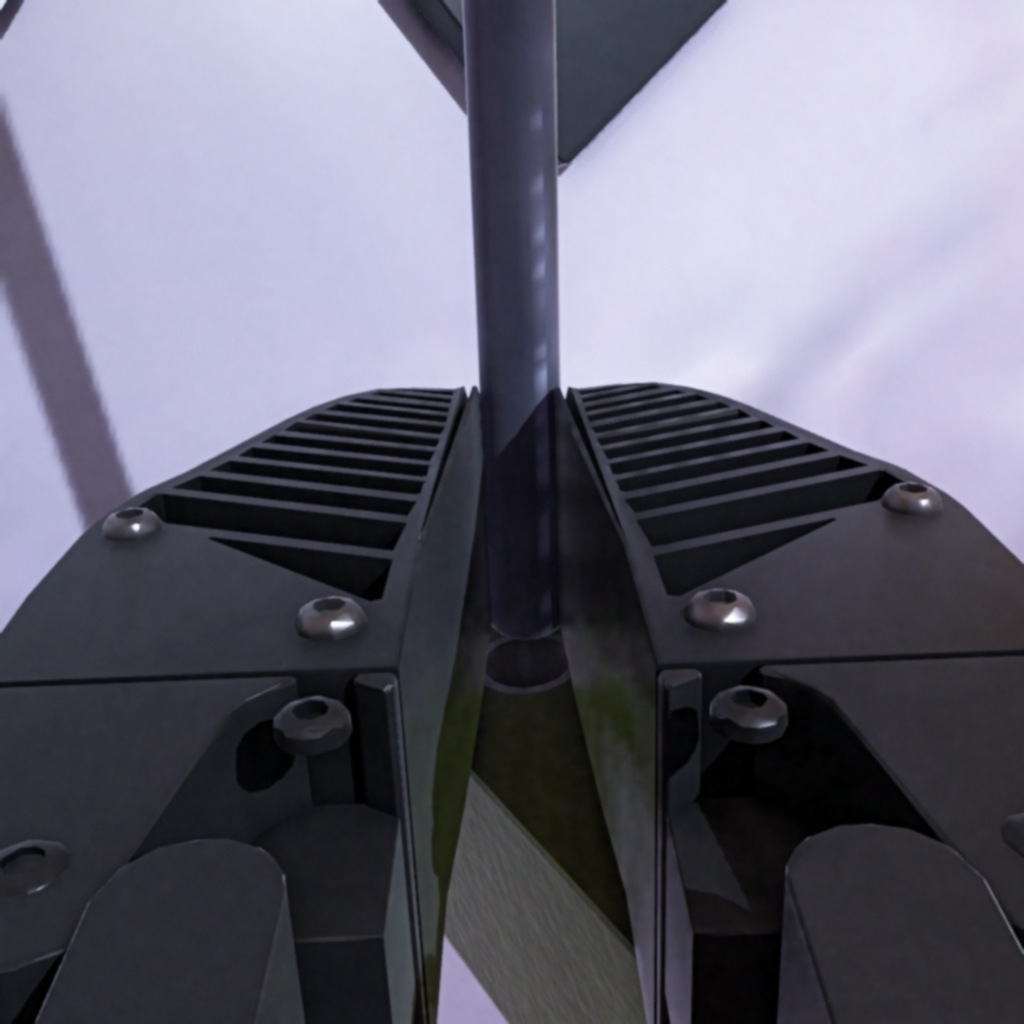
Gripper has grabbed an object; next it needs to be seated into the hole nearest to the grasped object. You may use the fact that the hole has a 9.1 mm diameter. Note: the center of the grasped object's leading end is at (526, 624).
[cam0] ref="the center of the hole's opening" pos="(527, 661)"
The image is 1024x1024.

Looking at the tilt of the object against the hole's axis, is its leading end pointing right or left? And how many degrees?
left, 4.6 deg
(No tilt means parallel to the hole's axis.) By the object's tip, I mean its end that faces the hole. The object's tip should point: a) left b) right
b
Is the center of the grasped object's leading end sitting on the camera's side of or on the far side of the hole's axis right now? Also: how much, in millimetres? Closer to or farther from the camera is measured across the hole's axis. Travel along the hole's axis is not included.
far side, 4.4 mm
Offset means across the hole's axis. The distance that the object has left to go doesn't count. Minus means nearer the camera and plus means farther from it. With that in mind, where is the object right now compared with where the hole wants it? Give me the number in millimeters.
+4.4 mm
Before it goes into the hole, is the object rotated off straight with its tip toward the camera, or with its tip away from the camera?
It's rotated with its tip toward the camera.
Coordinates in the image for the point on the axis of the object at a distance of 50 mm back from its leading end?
(512, 140)
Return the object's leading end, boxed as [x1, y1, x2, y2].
[490, 607, 563, 643]
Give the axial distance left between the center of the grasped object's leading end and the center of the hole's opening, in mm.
1.7 mm
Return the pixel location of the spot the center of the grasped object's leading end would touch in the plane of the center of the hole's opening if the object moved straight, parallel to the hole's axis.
(528, 637)
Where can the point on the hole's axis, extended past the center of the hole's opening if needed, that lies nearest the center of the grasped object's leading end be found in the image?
(526, 648)
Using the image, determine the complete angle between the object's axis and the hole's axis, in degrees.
5.4 deg
